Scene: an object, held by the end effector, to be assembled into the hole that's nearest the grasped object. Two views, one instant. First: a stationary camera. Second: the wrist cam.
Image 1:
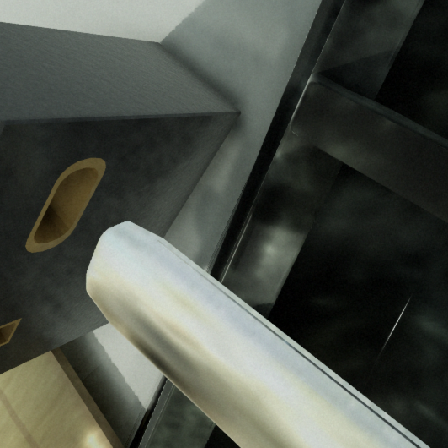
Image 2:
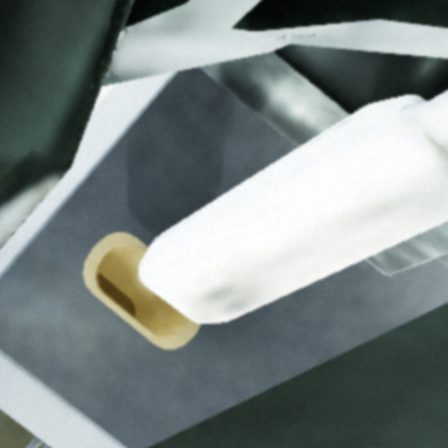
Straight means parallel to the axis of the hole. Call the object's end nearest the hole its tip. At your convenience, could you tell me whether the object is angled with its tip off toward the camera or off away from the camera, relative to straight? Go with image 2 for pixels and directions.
Away

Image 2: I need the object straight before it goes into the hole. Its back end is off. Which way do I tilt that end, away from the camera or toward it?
Away from the camera.

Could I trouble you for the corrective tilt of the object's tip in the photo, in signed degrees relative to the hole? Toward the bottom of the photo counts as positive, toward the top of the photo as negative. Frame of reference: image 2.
-9°
